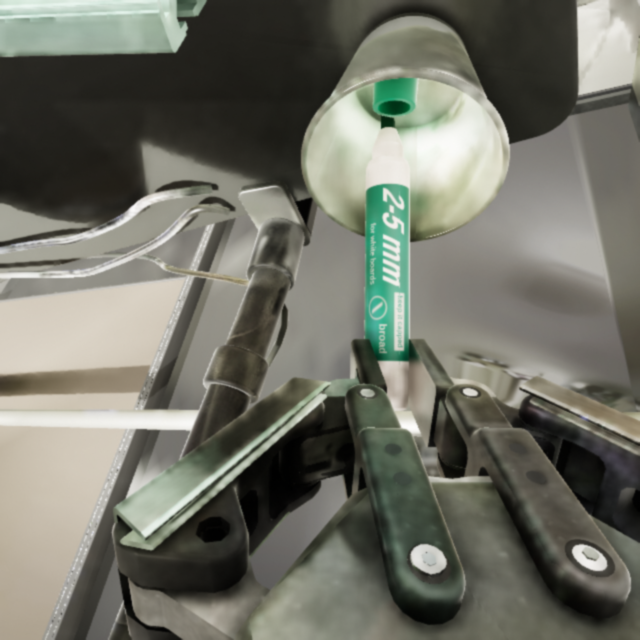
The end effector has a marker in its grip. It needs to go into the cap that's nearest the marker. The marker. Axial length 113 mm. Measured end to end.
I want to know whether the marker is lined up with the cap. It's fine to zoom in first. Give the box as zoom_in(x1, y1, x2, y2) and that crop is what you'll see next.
zoom_in(340, 60, 480, 200)
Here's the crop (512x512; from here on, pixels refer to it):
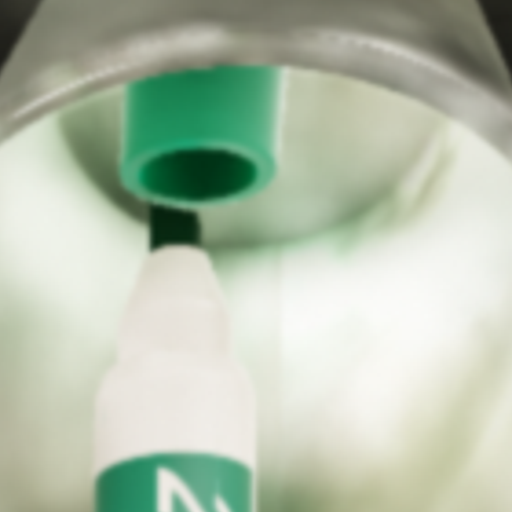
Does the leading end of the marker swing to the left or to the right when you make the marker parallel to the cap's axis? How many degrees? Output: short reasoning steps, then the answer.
Leading end at (169, 204)
30 mm back along its center line: (168, 476)
If it were straight, that would be at (156, 486)
The difference has a component of 11.5 px to the right
At about 9.49 px/mm, that's 11.5 / 9.49 = 1.2 mm
Its back end leans asin(1.2 / 30) = 2° that way, so its leading end points to the left
Answer: Right, 2°
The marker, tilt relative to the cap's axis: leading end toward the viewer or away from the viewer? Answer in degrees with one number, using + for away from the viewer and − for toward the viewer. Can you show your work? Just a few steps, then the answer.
If it were straight, the marker would be seen about 67° from end-on
It's seen about 61° from end-on
Its back end leans 67 - 61 = 6° toward the viewer, so its leading end points away from the viewer
Answer: 6
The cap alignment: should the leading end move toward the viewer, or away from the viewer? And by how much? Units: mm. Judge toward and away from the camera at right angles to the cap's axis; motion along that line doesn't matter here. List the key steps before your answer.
Leading end at (169, 204), cap at (197, 175)
Gap along the axis ≈ 1.5 mm
Pushed straight in, it lands at (170, 190)
Its miss has a component of 15.1 px away from the viewer
Scale that way ≈ 4.17 px/mm
Offset = 15.1 / 4.17 = 3.6 mm
Answer: Toward, 3.6 mm
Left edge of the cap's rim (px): (137, 176)
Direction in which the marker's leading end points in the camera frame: [0.02, -1.00, 0.09]
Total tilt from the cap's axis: 7°
